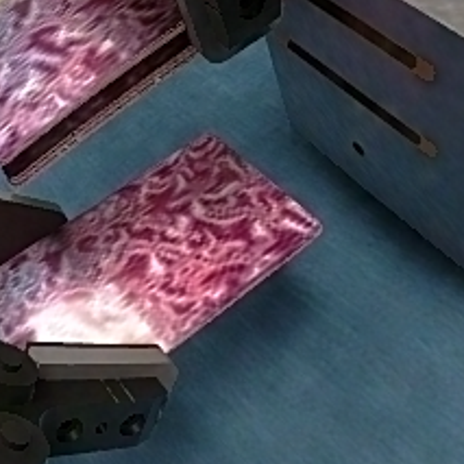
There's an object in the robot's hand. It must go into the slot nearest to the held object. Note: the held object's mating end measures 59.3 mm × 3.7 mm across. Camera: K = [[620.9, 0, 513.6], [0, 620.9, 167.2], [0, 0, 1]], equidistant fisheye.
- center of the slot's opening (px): (347, 87)
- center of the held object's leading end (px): (261, 176)
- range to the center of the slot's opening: 18.3 cm
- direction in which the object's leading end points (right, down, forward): [0.60, -0.49, 0.63]
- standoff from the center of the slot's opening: 34.2 mm
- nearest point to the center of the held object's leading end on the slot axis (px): (254, 156)
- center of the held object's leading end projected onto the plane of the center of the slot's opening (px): (349, 108)

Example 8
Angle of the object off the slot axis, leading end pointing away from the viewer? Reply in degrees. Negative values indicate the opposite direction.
8

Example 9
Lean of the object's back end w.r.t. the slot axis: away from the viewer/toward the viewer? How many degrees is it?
toward, 8 deg

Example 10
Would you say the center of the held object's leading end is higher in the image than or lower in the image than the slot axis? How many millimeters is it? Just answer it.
lower, 5.4 mm

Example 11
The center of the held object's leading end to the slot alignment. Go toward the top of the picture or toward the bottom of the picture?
up

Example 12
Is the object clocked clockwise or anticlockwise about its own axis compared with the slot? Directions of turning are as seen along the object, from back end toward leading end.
anticlockwise

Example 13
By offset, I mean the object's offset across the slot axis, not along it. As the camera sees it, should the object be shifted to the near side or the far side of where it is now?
the near side

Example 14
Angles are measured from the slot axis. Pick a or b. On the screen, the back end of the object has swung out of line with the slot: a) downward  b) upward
b
